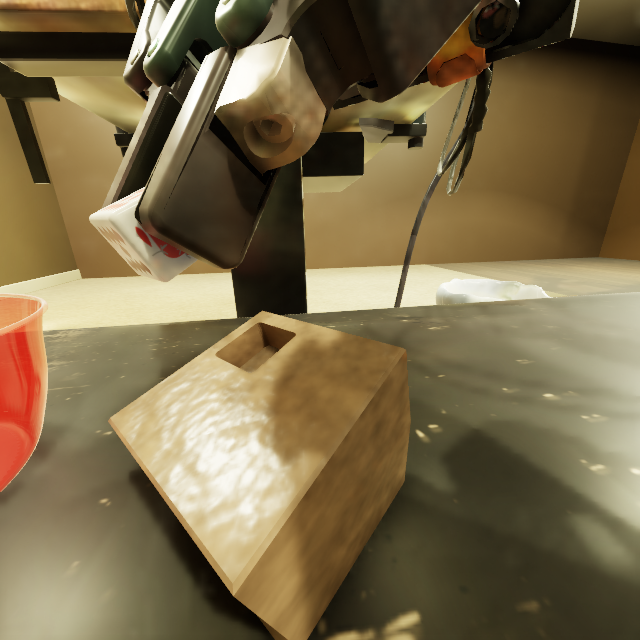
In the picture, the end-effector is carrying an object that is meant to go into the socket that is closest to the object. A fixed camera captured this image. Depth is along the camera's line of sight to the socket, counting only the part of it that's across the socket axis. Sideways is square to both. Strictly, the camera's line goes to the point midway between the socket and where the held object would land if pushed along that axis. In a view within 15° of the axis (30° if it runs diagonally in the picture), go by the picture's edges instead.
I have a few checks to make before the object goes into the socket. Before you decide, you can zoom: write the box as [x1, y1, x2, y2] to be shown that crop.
[50, 130, 350, 430]
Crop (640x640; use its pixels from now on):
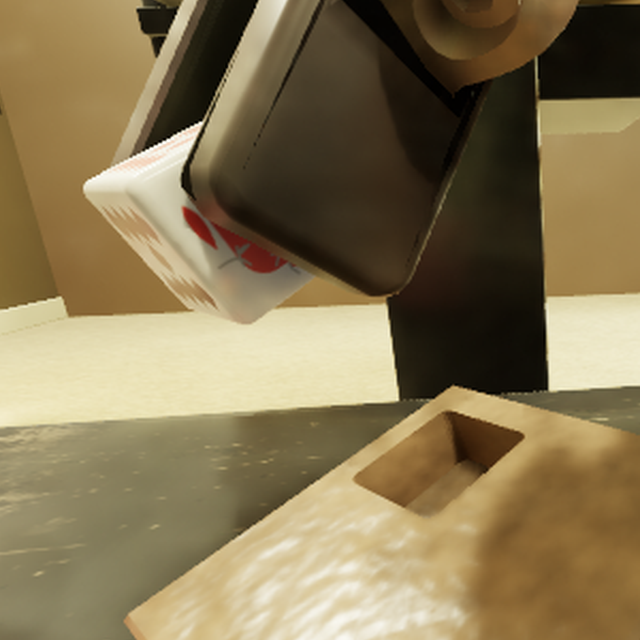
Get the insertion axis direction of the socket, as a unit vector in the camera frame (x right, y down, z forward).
[0.21, 0.83, 0.52]
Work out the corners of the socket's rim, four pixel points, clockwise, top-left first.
(347, 479), (445, 408), (529, 434), (429, 520)
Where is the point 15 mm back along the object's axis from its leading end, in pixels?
(179, 152)
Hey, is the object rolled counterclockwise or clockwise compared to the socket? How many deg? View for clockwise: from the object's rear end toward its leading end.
0°
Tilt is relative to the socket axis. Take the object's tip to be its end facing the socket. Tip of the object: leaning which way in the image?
Right
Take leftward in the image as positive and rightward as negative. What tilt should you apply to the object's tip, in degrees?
9°
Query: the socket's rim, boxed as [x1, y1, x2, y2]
[347, 408, 529, 520]
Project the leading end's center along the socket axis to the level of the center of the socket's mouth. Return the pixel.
(366, 457)
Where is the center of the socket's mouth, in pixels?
(438, 457)
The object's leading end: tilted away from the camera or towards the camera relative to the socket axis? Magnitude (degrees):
Away, 5°
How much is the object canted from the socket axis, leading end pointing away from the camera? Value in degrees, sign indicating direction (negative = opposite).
5
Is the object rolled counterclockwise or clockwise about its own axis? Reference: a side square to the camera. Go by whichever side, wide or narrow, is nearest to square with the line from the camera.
Counterclockwise
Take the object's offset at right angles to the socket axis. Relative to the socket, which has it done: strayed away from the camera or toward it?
away
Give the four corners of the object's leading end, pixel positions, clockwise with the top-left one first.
(189, 313), (296, 239), (365, 245), (248, 332)
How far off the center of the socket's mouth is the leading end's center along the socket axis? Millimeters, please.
26.3 mm
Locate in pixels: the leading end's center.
(275, 280)
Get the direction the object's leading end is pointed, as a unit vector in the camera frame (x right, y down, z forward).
[0.31, 0.71, 0.64]
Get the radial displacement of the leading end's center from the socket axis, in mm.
11.5 mm
